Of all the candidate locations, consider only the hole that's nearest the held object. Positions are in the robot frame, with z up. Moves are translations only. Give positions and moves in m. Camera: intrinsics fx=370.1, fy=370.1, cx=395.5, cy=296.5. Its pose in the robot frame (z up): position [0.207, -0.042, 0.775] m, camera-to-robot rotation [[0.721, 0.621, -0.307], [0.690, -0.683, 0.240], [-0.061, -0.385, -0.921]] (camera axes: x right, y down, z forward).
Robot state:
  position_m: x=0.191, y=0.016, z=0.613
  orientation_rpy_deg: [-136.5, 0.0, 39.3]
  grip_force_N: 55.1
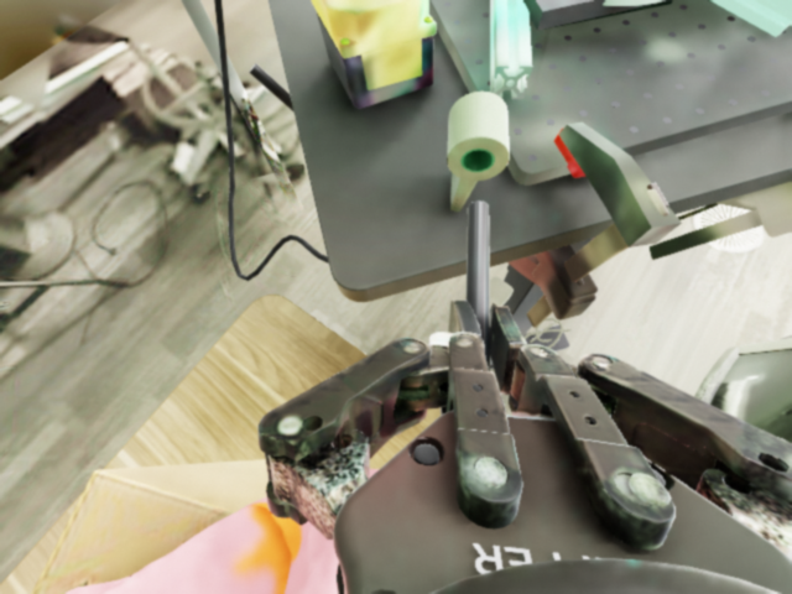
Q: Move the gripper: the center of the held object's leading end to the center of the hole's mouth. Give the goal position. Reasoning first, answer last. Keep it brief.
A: Now at x=0.191, y=0.016, z=0.613
Move by x=-0.021, y=0.026, z=-0.003
x: 0.191 - 0.021 = 0.170
y: 0.016 + 0.026 = 0.042
z: 0.613 - 0.003 = 0.610
So: x=0.170, y=0.042, z=0.610
